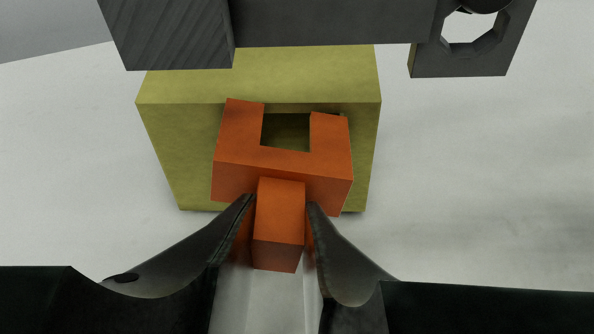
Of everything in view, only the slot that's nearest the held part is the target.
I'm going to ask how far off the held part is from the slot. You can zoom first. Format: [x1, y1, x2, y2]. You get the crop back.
[110, 40, 380, 310]
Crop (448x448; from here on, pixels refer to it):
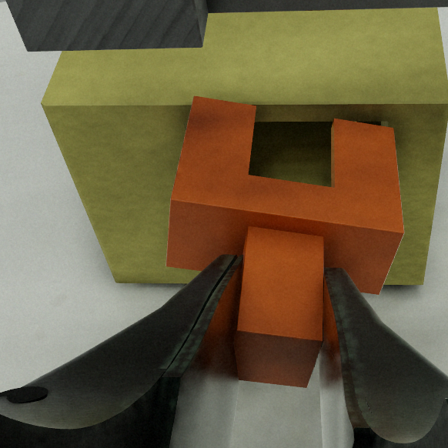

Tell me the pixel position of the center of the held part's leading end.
(288,145)

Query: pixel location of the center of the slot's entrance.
(287,156)

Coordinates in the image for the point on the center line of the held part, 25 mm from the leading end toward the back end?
(283,217)

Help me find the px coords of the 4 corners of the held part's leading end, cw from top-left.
(193,94), (394,127), (372,189), (187,162)

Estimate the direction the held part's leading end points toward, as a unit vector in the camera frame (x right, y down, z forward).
[0.02, -0.70, 0.71]

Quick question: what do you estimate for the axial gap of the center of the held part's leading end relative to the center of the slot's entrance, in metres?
0.0060

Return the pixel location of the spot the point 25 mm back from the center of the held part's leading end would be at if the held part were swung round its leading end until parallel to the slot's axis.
(282,223)

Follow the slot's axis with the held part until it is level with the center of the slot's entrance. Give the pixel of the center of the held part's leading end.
(289,128)

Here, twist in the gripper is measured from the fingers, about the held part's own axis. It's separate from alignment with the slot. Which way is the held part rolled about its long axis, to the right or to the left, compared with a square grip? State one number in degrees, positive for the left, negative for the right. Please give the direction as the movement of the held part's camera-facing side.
-9.8

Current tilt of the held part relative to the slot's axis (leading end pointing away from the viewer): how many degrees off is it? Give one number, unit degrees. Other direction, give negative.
4.9

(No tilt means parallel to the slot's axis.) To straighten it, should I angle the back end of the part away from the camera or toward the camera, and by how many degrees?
Away from the camera, 4.9 degrees

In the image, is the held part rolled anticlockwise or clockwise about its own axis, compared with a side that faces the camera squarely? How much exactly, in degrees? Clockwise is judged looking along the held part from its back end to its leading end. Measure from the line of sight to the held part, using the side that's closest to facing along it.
6.6° clockwise

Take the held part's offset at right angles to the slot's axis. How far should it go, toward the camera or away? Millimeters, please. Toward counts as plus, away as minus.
-9.9 mm

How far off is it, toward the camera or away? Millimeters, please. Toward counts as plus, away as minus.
+9.9 mm

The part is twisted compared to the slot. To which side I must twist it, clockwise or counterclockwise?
Counterclockwise

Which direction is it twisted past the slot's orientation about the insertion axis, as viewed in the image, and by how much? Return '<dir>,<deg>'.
clockwise,12.4

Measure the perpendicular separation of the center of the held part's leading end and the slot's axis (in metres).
0.0099
